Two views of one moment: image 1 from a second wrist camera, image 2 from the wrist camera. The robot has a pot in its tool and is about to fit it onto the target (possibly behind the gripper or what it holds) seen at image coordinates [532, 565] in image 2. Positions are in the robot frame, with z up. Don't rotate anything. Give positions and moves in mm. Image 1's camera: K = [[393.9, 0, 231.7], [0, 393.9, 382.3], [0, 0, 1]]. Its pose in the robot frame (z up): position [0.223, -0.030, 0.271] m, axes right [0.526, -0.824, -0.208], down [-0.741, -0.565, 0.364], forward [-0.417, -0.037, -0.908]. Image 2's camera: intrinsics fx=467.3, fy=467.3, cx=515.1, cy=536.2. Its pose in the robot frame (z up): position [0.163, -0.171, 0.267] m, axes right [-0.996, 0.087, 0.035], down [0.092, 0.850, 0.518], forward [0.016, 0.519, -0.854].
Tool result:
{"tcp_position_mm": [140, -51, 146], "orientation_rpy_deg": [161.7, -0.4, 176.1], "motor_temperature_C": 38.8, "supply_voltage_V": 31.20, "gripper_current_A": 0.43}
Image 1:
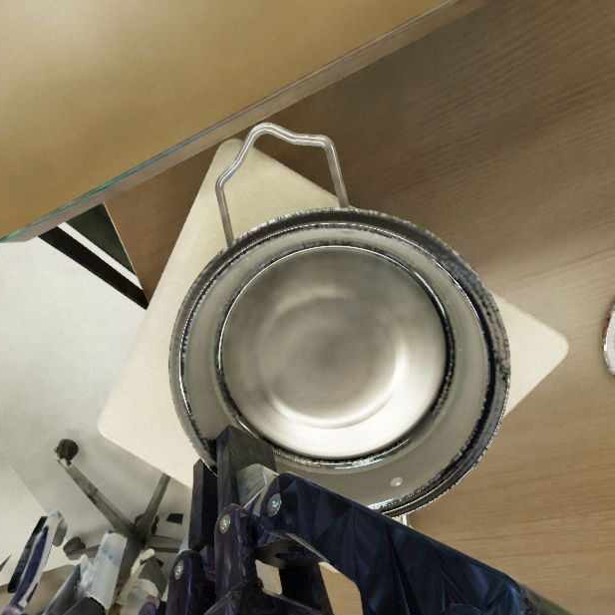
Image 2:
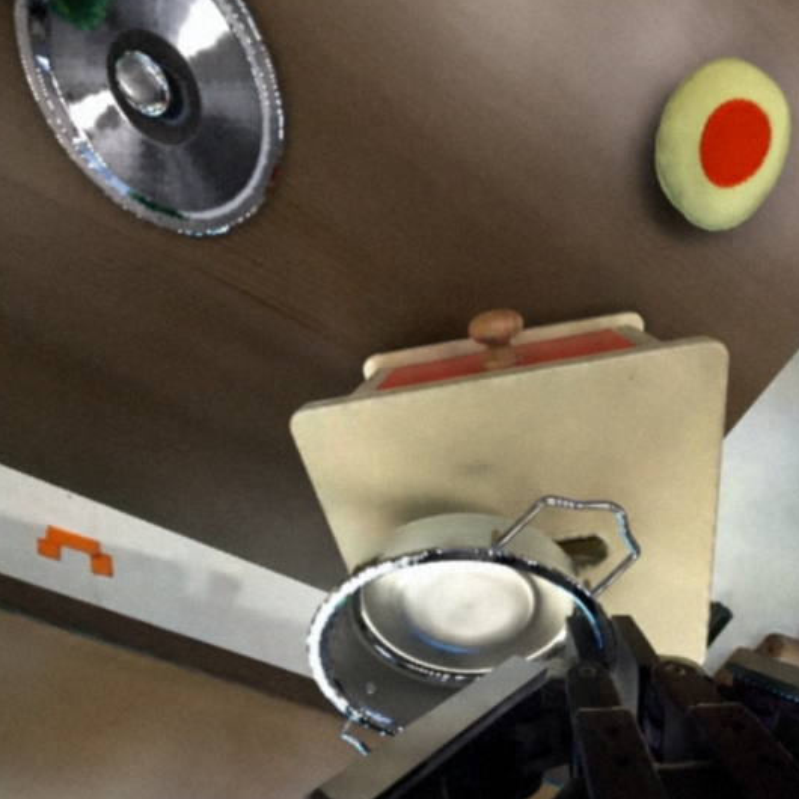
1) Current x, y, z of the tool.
[140, -51, 146]
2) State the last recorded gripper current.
0.43 A
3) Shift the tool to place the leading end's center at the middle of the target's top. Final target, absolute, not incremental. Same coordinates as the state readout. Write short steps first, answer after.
Now at [140, -51, 146]
Move by [-25, -2, -18]
x: 140 - 25 = 115
y: -51 - 2 = -53
z: 146 - 18 = 128
=> [115, -53, 128]
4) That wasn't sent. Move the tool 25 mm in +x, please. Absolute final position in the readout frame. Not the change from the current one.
[165, -51, 146]
